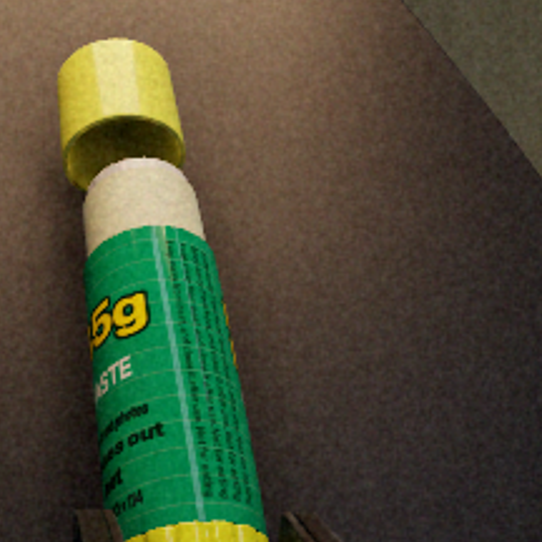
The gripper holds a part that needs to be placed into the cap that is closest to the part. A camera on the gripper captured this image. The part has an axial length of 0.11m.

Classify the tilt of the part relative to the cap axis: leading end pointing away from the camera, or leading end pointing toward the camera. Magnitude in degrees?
Away, 3 degrees

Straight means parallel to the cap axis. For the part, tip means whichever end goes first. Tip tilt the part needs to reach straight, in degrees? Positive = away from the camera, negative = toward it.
-3°

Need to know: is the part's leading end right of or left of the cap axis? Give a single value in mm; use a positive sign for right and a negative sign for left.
2.1
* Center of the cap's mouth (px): (124, 160)
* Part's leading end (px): (137, 194)
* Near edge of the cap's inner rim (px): (118, 119)
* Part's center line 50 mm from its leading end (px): (163, 364)
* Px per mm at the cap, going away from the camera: 2.9
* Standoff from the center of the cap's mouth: 9.8 mm
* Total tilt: 3 degrees
